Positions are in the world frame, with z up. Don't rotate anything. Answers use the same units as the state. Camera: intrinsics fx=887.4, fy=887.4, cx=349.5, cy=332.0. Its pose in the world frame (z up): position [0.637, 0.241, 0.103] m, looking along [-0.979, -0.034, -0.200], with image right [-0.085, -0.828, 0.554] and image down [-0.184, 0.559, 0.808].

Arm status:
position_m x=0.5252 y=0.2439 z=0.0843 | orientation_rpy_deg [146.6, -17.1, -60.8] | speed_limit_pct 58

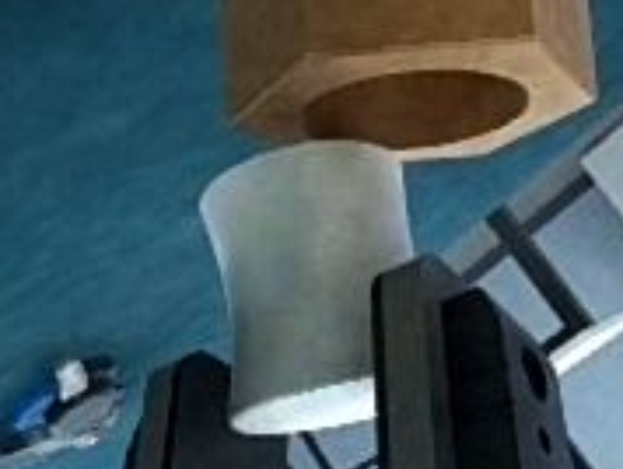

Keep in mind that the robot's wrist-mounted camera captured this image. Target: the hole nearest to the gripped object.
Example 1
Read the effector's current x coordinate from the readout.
0.5252 m
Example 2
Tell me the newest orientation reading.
[146.6, -17.1, -60.8]
